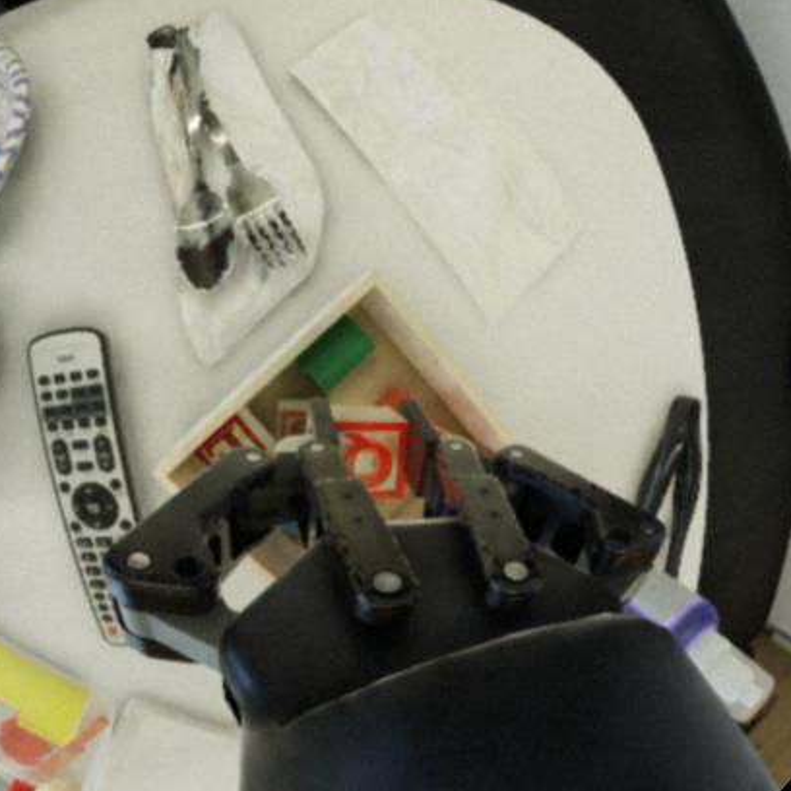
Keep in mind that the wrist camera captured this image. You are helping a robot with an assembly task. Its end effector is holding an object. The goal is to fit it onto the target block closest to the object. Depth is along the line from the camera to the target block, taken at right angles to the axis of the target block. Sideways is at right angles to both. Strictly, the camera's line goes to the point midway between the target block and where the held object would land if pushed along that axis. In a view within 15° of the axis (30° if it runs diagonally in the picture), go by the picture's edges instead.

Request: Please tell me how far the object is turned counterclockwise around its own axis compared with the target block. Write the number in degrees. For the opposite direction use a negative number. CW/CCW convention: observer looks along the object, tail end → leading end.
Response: 0
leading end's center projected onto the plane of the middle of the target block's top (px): [341, 423]
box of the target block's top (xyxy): [277, 409, 339, 468]
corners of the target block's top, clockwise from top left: [278, 409], [339, 410], [336, 468], [277, 467]
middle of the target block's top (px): [308, 439]
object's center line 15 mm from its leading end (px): [359, 450]
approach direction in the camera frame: [-0.05, -0.07, 1.00]
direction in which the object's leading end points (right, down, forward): [-0.05, -0.07, 1.00]
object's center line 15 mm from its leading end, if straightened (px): [359, 450]
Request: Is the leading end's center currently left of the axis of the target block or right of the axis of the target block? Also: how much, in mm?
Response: 18 mm right
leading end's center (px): [353, 440]
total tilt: 0°
